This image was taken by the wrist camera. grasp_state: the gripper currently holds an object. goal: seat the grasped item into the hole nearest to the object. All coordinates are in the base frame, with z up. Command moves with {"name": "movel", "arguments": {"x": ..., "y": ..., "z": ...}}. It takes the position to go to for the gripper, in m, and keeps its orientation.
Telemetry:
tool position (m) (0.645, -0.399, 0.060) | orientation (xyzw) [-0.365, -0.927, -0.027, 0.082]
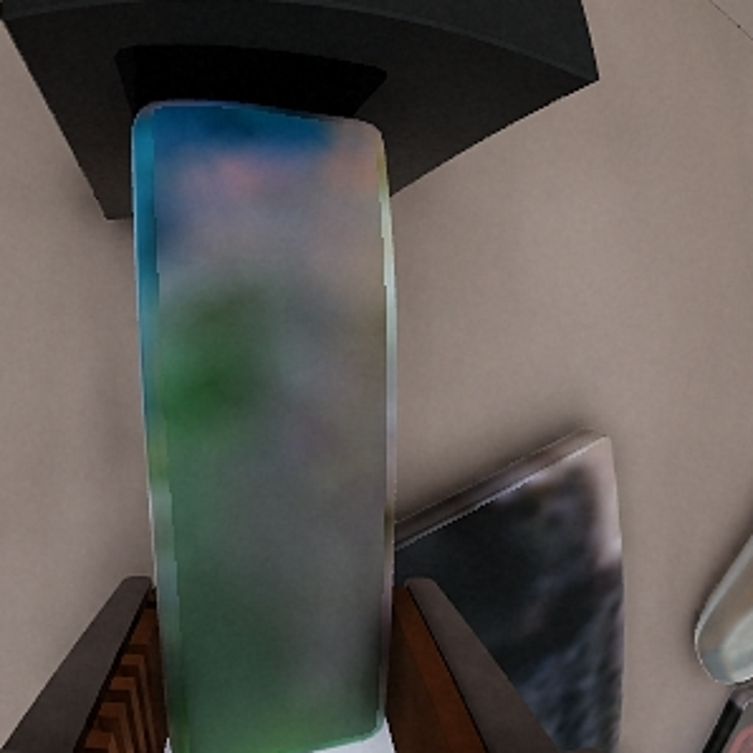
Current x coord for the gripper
0.645
